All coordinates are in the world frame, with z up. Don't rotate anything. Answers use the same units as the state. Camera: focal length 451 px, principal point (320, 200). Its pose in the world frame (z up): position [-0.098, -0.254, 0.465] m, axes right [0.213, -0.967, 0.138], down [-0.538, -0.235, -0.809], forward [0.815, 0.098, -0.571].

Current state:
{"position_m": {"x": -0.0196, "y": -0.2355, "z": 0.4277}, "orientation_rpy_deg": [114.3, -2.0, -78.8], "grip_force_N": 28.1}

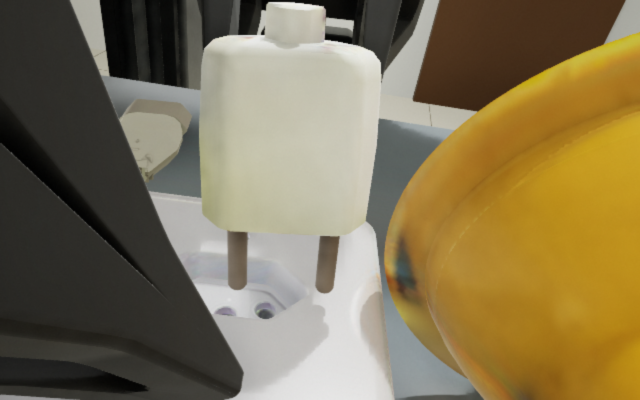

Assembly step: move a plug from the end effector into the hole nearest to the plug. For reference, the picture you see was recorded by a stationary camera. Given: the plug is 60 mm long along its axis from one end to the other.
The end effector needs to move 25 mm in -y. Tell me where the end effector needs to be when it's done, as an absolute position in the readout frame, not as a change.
{"x": -0.0196, "y": -0.2605, "z": 0.4277}

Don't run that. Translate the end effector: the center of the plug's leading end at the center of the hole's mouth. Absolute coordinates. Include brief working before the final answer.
Now at {"x": -0.0196, "y": -0.2355, "z": 0.4277}
Move by {"x": 0.0018, "y": 0.0132, "z": -0.0042}
x: -0.0196 + 0.0018 = -0.0178
y: -0.2355 + 0.0132 = -0.2223
z: 0.4277 - 0.0042 = 0.4235
So: {"x": -0.0178, "y": -0.2223, "z": 0.4235}
